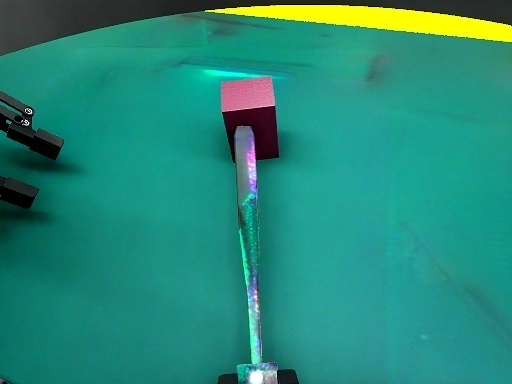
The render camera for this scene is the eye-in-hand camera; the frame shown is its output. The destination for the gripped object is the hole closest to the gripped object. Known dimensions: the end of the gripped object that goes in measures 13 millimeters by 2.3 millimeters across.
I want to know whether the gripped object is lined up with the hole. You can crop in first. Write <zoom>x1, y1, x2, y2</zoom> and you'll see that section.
<zoom>190, 90, 290, 190</zoom>
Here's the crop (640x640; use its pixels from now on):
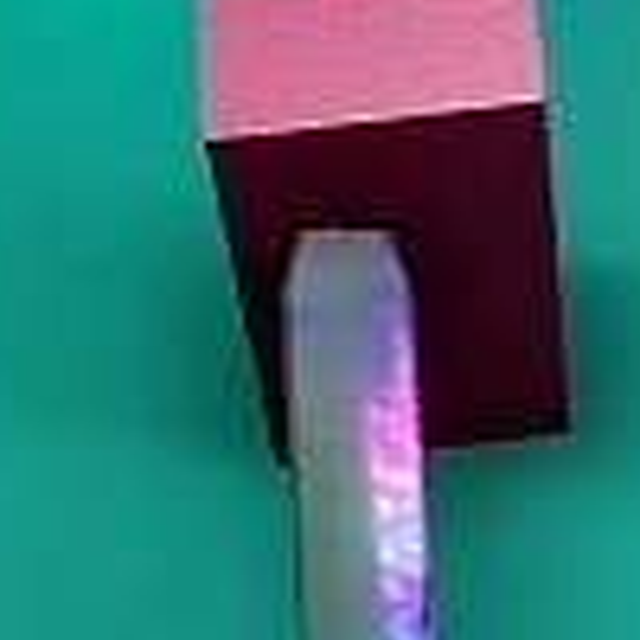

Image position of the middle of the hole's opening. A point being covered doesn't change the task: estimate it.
(341, 240)

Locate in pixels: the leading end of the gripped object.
(342, 237)

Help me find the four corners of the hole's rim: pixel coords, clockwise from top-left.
(269, 235), (409, 219), (412, 244), (274, 261)

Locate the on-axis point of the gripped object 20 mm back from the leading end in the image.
(351, 387)

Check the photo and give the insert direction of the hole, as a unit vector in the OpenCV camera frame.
[-0.06, -0.79, 0.60]

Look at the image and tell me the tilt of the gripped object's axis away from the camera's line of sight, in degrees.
46

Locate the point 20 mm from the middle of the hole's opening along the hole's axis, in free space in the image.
(350, 383)

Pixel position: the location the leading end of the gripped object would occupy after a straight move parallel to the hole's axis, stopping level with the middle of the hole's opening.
(342, 229)

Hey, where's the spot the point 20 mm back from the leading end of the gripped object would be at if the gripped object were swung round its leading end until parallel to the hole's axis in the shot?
(352, 381)

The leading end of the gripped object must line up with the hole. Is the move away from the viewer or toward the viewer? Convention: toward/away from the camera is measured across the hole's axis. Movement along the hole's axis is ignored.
away

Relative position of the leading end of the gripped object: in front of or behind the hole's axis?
in front

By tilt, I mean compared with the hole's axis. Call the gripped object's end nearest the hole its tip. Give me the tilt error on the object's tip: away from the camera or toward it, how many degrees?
Toward the camera, 2°

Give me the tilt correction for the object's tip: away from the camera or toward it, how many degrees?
Away from the camera, 2°

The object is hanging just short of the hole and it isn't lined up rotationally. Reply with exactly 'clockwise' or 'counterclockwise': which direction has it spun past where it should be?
clockwise

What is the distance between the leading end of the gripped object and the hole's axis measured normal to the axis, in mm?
1.6
